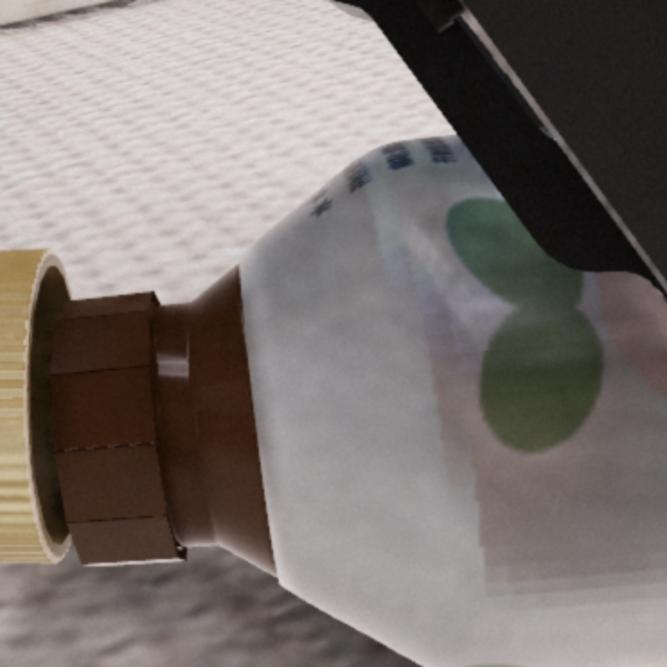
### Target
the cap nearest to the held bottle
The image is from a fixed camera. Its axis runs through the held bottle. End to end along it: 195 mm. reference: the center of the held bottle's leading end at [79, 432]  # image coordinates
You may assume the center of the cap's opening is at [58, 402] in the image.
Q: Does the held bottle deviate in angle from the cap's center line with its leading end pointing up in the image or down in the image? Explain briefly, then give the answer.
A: Leading end at [79, 432]
50 mm back along its center line: [504, 394]
If it were straight, that would be at [507, 425]
The difference has a component of 32.0 px up in the image
At about 8.82 px/mm, that's 32.0 / 8.82 = 3.6 mm
Its rear end leans asin(3.6 / 50) = 4° that way, so its leading end points down in the image
Answer: Down
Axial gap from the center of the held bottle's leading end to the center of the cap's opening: 2.3 mm
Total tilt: 4°
